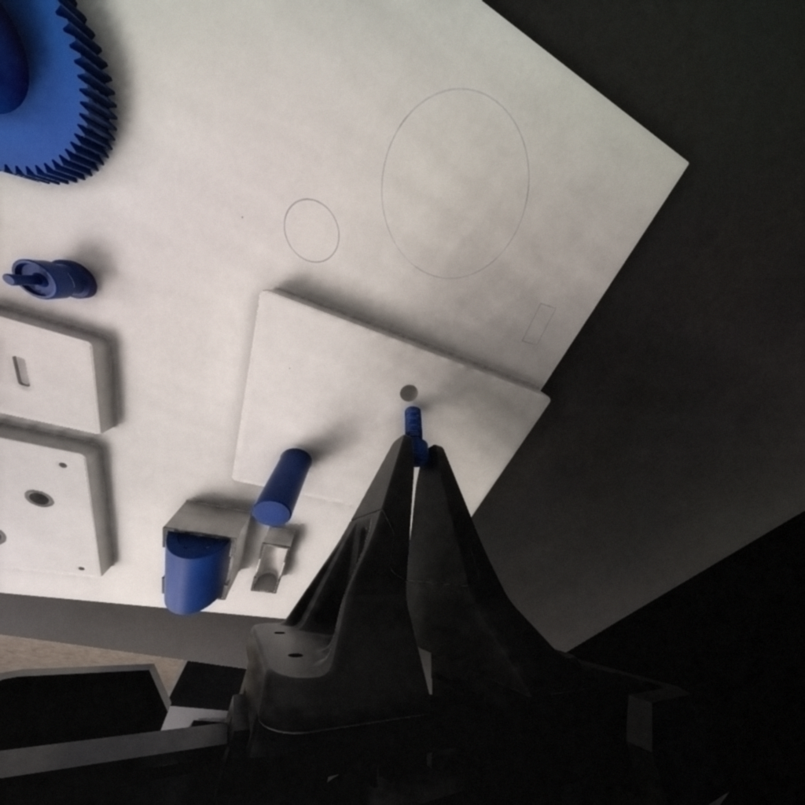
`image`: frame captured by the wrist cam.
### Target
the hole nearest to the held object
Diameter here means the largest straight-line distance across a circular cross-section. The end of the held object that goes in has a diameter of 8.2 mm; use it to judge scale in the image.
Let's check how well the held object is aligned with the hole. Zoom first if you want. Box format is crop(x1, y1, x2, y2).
crop(350, 340, 470, 460)
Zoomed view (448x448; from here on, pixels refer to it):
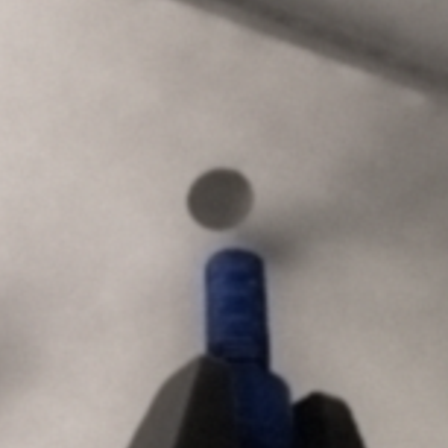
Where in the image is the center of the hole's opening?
[221, 200]
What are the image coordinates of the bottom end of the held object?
[234, 265]
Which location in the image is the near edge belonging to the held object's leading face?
[227, 246]
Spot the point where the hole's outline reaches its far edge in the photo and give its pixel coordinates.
[229, 229]
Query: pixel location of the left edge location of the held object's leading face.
[204, 269]
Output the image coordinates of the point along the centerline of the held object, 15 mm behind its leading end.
[237, 356]
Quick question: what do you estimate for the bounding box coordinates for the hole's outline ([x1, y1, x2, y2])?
[188, 169, 254, 230]
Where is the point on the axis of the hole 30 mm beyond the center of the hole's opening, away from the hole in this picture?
[252, 312]
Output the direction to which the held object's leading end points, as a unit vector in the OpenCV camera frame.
[0.00, -0.74, 0.67]
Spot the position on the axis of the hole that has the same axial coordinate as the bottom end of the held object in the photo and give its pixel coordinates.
[223, 208]
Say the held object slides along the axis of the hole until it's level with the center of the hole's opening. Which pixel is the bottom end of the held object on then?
[232, 256]
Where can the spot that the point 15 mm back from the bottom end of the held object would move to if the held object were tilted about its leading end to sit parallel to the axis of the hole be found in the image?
[249, 321]
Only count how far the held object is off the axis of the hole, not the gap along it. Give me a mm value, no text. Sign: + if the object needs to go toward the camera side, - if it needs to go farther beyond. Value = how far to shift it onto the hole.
8.8
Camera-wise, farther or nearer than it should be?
Farther
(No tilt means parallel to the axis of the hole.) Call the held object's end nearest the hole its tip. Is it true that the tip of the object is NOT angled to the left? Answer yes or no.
yes
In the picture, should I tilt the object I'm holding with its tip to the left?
Yes
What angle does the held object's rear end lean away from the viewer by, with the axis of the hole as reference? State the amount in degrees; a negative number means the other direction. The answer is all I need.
21
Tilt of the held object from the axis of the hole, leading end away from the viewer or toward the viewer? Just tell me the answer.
Toward
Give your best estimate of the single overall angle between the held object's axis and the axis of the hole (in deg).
23°
